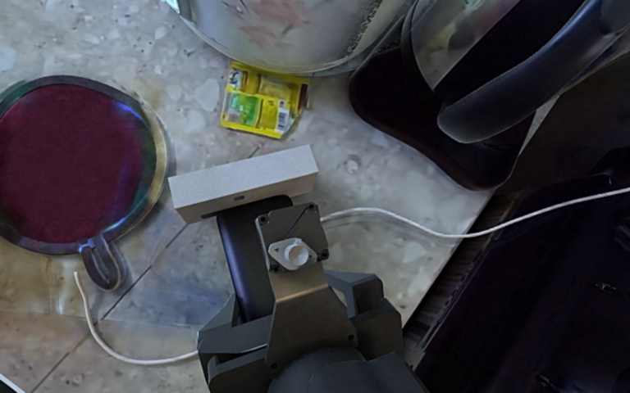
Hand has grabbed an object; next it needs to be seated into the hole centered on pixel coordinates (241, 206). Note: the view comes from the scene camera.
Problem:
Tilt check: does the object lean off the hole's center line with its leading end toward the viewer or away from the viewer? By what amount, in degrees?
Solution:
1° away
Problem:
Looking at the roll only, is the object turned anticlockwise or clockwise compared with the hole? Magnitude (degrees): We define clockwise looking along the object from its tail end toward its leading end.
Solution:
1° clockwise
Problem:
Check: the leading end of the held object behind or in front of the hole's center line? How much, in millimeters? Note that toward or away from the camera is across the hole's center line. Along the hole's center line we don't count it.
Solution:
Unclear from this view: probably between 12 mm in front and 0 mm. I'd look again from closer, or from another side.
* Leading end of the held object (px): (252, 202)
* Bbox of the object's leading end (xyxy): [219, 193, 285, 212]
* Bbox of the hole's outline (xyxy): [199, 194, 279, 219]
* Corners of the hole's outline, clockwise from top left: (199, 215), (279, 194), (279, 198), (202, 219)
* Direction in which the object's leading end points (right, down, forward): [-0.32, -0.90, 0.30]
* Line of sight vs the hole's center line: 72°
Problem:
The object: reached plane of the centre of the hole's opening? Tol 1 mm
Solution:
Yes
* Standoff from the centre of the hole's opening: 0 mm
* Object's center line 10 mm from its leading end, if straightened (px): (255, 213)
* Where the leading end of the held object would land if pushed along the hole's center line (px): (252, 202)
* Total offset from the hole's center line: 11 mm
